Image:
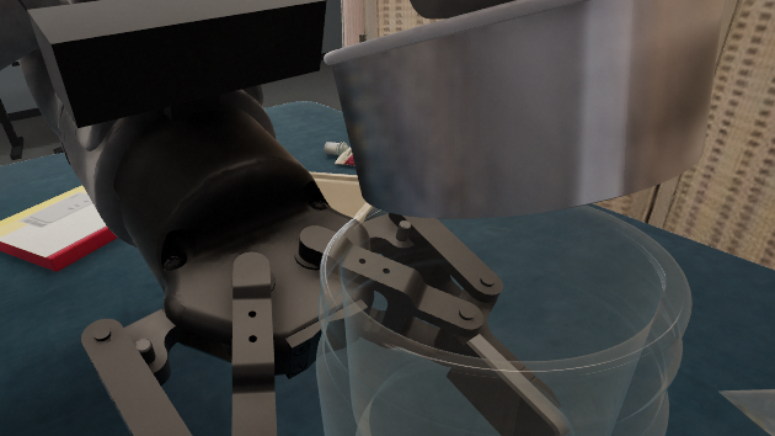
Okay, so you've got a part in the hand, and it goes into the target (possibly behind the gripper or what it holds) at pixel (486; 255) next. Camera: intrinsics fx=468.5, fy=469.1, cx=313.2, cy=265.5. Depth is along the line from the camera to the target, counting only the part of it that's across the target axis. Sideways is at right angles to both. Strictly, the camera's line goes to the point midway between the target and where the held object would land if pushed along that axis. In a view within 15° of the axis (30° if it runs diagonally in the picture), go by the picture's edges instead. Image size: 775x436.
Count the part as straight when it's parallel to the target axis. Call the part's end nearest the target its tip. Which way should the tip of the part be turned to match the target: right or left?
Left
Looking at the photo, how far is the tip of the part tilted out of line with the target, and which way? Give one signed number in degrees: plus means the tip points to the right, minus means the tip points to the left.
10°
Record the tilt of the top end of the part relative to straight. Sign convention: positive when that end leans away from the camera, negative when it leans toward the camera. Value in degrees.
6°
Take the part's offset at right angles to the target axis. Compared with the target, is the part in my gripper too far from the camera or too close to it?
It's too close to the camera.
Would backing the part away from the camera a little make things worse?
No
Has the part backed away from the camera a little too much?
No
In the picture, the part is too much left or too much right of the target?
Too much right
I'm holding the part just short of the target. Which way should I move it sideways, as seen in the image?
Left.
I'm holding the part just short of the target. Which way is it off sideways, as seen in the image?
Right.
